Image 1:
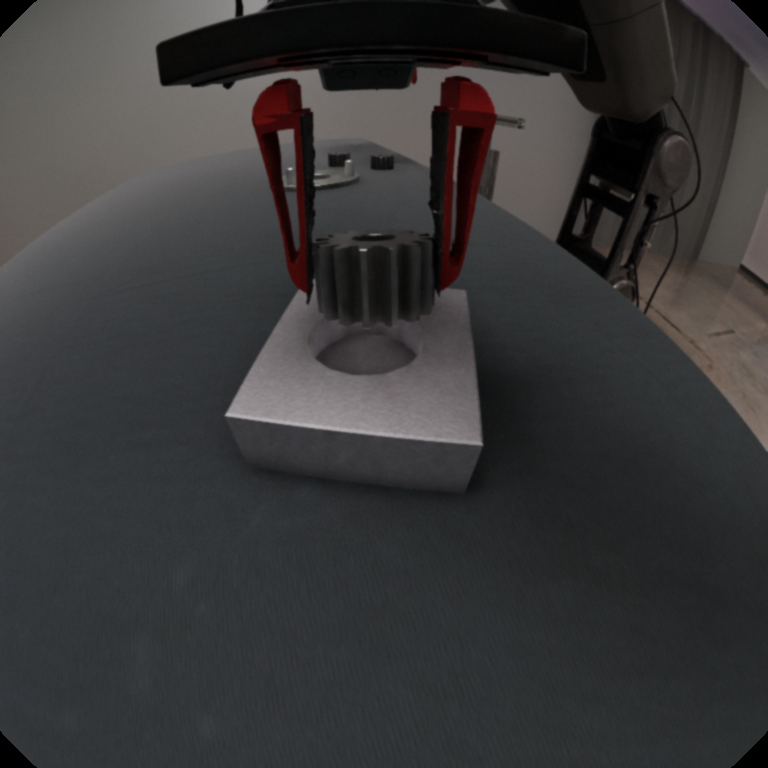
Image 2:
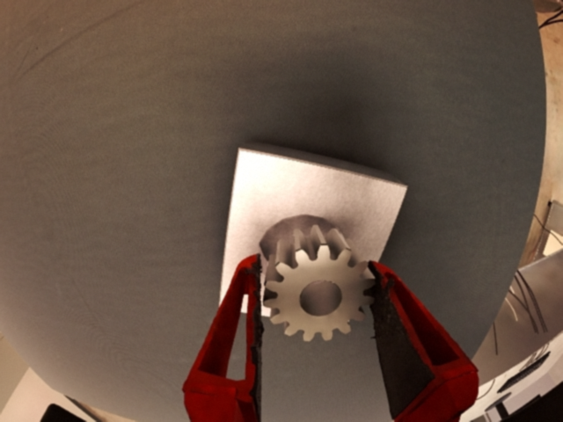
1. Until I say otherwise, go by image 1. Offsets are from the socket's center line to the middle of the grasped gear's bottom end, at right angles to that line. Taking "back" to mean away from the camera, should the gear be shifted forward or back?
forward

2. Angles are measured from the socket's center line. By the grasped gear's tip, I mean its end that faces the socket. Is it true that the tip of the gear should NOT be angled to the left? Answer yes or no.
no

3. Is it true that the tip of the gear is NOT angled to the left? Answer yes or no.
yes

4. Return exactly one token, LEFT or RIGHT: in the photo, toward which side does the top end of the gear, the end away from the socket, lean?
LEFT

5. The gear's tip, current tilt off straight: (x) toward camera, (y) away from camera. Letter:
x

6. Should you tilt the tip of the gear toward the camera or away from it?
away

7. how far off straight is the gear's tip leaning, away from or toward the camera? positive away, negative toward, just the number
-10.8°

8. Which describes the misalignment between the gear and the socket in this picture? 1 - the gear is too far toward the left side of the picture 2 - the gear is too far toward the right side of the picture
2

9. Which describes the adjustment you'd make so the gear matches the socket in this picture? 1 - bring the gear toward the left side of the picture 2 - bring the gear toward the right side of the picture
1

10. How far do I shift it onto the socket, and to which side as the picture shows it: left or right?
4.0 mm to the left
